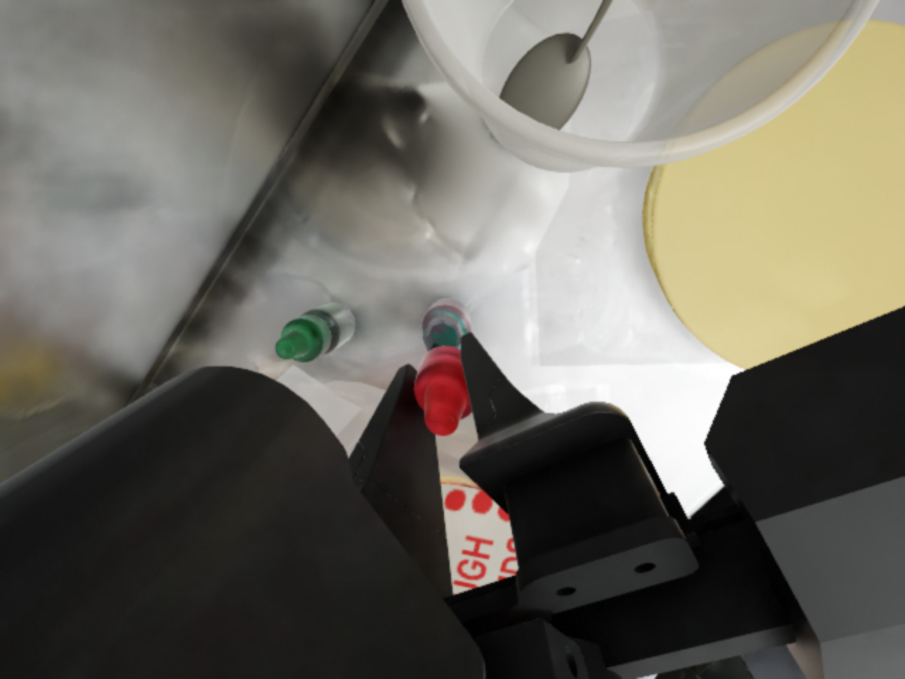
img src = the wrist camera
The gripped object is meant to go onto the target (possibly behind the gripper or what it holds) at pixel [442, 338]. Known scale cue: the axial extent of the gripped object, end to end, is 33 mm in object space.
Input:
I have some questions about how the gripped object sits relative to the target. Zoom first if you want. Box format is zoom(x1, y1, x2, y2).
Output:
zoom(350, 300, 540, 490)
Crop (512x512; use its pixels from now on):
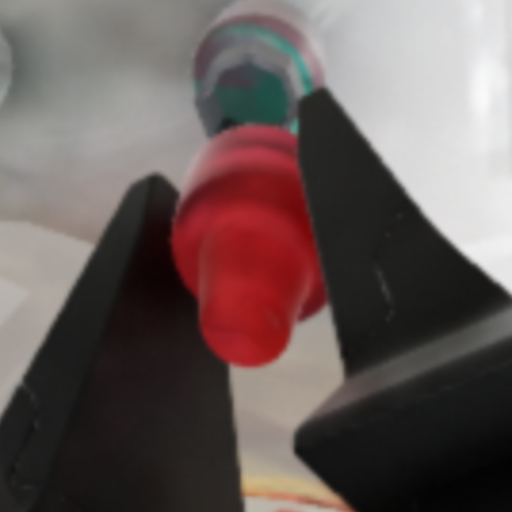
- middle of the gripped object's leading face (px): (266, 197)
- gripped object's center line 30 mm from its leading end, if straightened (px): (241, 279)
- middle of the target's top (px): (246, 105)
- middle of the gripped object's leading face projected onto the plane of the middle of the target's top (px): (286, 134)
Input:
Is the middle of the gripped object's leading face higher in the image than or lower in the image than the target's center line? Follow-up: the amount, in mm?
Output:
lower, 4.7 mm
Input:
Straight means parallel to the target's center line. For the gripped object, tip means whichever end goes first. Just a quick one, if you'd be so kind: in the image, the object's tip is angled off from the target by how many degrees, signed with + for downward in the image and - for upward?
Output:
-9°
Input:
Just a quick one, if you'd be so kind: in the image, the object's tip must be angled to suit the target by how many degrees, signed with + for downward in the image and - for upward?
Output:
+9°
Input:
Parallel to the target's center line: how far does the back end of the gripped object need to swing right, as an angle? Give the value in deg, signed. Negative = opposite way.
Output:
1
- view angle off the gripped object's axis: 26 deg
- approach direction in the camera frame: [0.08, -0.21, 0.97]
